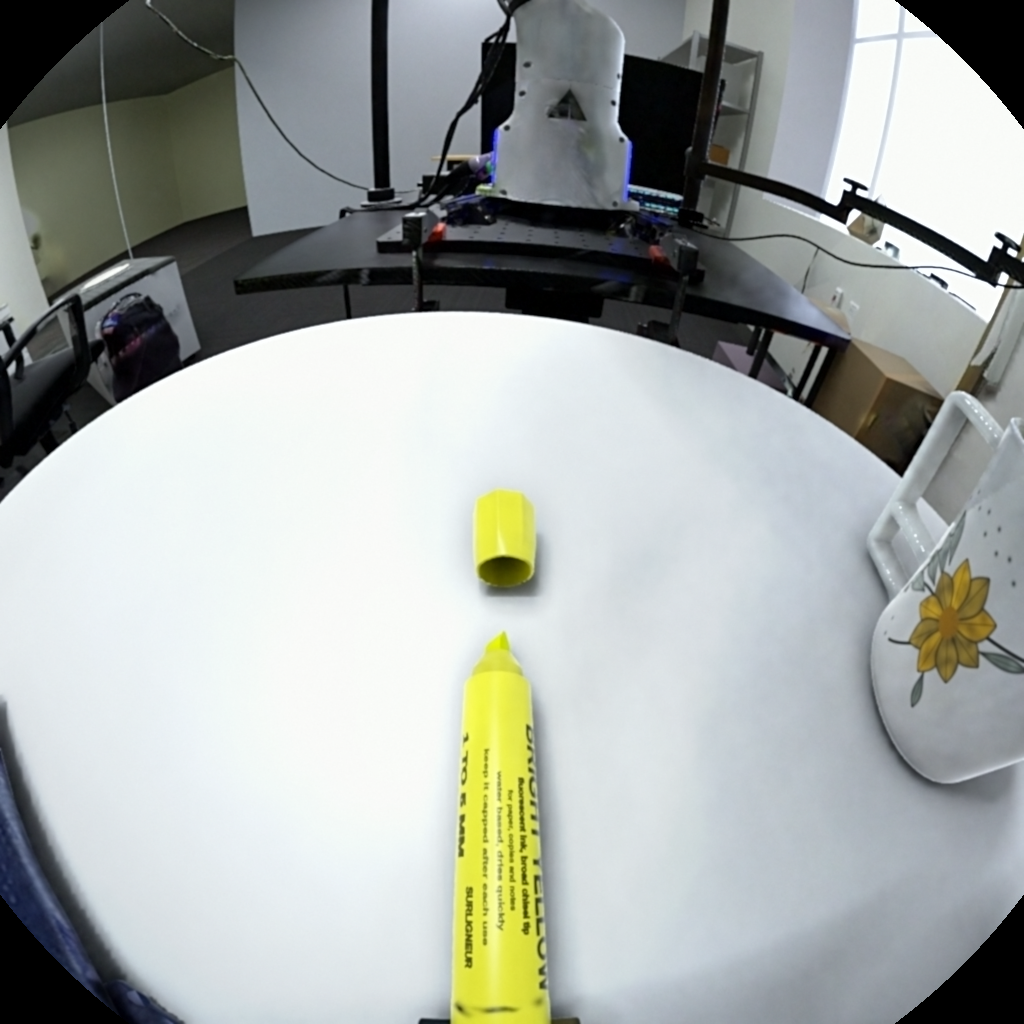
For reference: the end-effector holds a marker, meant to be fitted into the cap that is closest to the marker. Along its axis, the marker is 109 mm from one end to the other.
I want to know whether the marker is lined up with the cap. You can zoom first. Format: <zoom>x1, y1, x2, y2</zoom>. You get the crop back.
<zoom>340, 520, 630, 810</zoom>
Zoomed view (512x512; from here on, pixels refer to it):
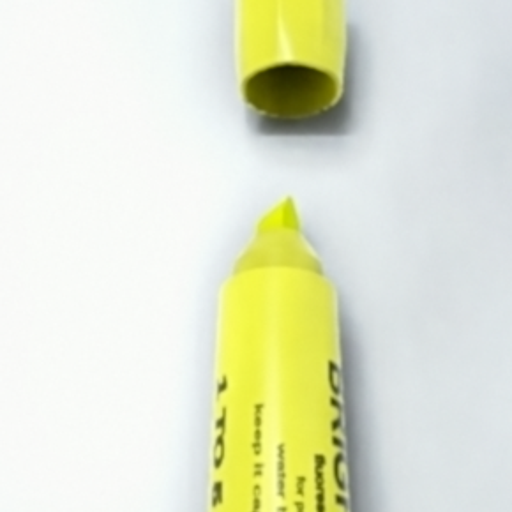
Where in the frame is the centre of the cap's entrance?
(290,91)
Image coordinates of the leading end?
(280,200)
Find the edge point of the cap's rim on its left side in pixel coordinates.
(243,92)
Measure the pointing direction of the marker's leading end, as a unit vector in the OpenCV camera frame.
[-0.02, -0.63, 0.78]
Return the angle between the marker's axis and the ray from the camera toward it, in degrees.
55 degrees
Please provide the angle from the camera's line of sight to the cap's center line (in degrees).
56 degrees
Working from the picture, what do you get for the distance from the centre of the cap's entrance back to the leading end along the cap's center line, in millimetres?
16.8 mm
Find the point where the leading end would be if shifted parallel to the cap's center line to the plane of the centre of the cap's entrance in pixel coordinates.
(279,106)
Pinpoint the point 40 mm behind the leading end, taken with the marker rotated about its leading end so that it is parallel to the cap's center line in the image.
(285,469)
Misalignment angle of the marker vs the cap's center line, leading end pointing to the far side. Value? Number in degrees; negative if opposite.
9
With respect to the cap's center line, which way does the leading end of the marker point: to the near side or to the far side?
far side
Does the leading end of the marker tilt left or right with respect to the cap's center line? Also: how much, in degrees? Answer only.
right, 1 degree
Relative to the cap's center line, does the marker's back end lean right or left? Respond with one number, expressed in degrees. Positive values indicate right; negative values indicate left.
-1
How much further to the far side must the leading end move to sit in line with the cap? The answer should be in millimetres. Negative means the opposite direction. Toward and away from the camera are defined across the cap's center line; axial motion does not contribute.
-4.4
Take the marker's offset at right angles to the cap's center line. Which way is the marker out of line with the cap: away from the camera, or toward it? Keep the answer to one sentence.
It is out of line away from the camera.
